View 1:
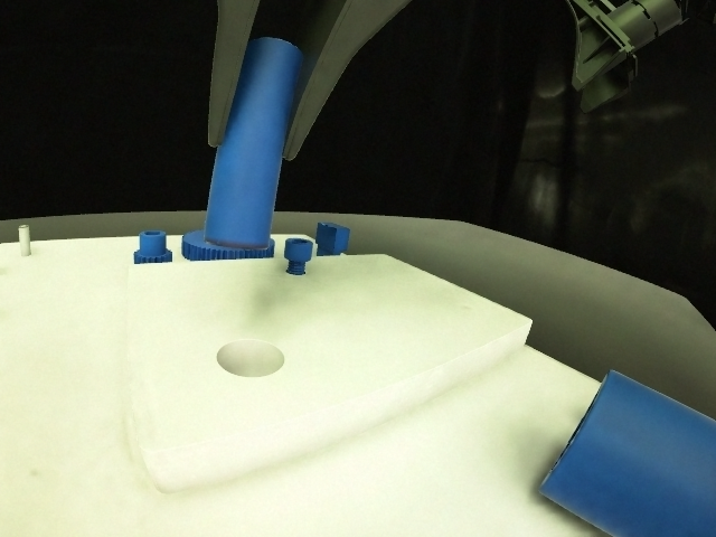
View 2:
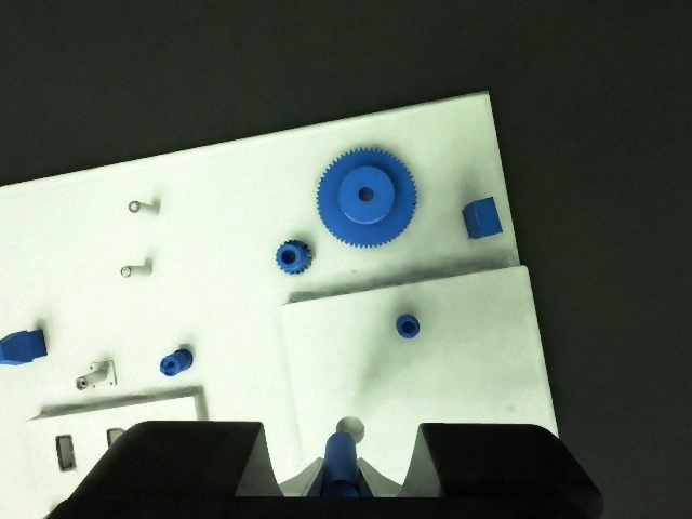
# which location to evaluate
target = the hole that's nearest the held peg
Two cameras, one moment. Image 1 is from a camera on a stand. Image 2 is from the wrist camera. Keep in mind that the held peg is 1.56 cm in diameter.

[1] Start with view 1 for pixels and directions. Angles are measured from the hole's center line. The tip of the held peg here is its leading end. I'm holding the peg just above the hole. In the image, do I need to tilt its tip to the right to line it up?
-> Yes
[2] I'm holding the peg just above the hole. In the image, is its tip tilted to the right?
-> No
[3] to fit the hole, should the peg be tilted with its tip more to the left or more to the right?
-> right
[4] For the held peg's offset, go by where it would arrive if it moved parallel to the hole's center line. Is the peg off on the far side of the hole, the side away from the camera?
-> Yes
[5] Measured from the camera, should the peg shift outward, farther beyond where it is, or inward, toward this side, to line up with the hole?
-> Inward
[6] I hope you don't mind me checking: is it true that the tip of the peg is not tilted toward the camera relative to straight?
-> No
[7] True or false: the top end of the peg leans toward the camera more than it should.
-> False
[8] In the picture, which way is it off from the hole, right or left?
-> left
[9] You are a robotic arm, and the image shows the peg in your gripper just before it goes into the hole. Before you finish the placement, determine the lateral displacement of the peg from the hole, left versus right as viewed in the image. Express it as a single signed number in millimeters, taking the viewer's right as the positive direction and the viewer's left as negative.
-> -4.5 mm
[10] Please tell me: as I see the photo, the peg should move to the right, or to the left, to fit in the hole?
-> To the right
